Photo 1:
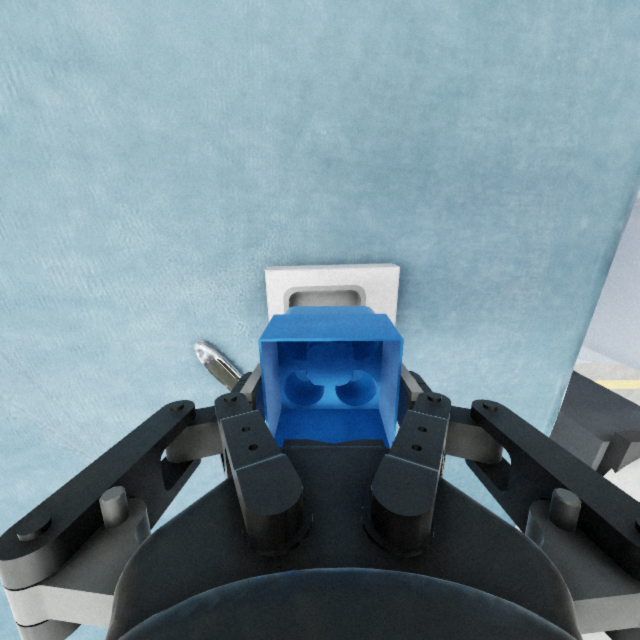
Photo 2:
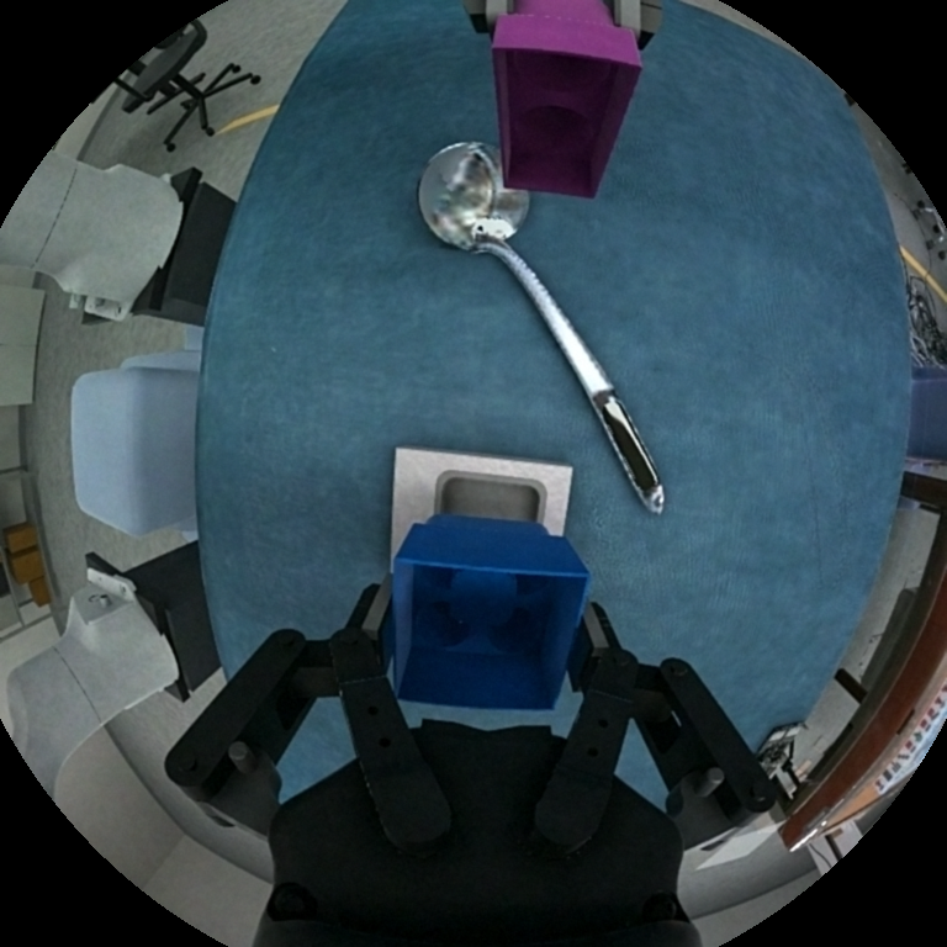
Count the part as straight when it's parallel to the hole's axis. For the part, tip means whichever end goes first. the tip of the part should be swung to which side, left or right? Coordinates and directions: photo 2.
right
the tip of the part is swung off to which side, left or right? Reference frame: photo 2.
left
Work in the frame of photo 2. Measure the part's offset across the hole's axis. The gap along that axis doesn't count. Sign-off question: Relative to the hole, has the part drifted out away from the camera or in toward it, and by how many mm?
Out away from the camera, 4.9 mm
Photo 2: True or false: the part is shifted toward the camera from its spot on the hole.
False
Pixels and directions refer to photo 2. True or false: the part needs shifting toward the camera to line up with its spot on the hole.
True
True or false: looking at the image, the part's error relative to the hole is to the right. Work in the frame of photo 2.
True
